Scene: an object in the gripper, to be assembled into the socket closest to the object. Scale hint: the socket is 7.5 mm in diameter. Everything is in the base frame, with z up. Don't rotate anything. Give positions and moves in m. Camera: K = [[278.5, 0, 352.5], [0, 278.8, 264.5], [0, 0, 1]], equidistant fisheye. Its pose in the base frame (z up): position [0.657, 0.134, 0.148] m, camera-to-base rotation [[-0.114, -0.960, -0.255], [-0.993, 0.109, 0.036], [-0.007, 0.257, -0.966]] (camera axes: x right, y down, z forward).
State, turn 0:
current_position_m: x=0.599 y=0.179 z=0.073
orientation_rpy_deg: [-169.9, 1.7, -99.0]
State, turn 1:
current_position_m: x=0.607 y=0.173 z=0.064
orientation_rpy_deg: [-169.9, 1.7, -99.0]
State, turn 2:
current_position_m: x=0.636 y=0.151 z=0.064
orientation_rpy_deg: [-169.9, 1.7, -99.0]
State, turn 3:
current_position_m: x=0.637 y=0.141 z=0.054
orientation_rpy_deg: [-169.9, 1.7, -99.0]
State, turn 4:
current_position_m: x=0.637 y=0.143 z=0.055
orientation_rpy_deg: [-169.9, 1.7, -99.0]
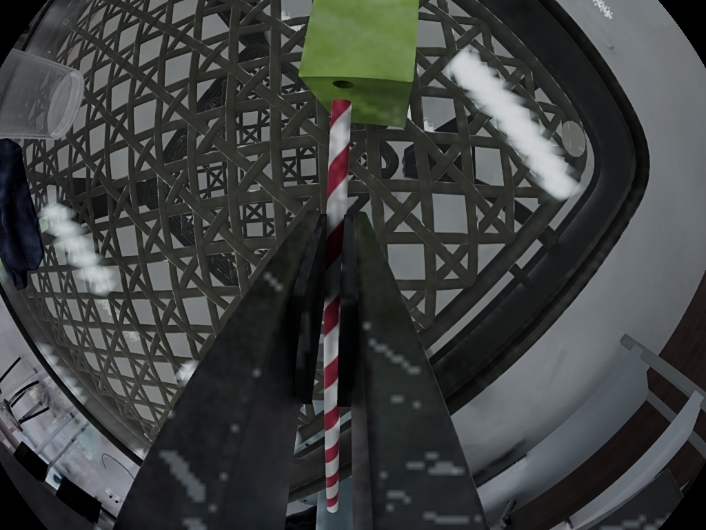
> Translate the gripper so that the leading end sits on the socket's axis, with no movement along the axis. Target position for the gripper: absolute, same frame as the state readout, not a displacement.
x=0.637 y=0.143 z=0.055
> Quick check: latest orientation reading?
[-169.9, 1.7, -99.0]
